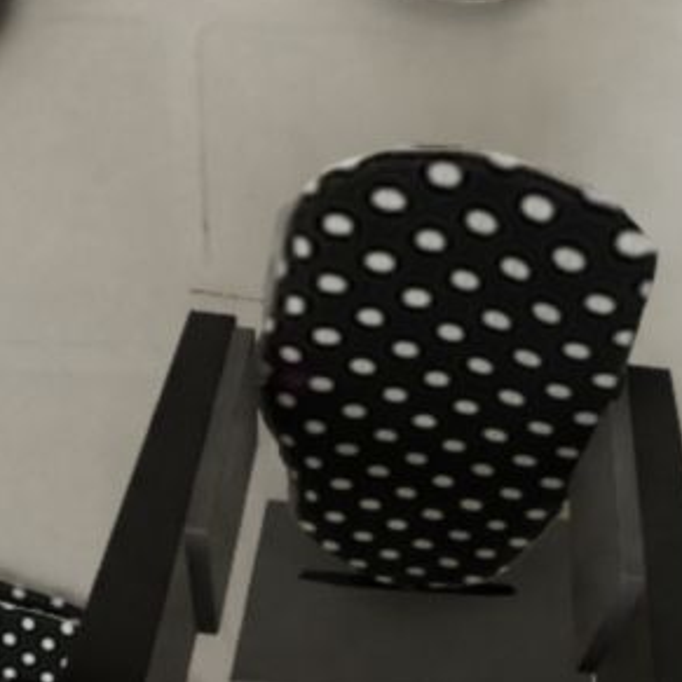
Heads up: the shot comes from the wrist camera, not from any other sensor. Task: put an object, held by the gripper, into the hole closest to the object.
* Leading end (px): [406, 584]
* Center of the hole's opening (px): [407, 583]
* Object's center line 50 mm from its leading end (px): [428, 452]
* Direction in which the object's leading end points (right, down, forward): [-0.11, 0.55, 0.83]
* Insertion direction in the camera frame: [-0.04, 0.64, 0.76]
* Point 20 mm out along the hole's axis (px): [408, 530]
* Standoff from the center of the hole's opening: 10.2 mm
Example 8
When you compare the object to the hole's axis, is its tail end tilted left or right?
Right
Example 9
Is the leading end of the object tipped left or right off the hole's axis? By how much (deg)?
Left, 4°
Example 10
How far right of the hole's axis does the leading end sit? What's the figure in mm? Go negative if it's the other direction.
-0.3
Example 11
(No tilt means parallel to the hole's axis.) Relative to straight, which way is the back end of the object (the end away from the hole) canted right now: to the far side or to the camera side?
Camera side
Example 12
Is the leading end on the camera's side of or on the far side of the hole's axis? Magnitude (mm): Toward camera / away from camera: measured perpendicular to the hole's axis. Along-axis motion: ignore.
Camera's side, 6.3 mm
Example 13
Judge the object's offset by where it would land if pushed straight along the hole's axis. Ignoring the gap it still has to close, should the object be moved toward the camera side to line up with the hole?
No
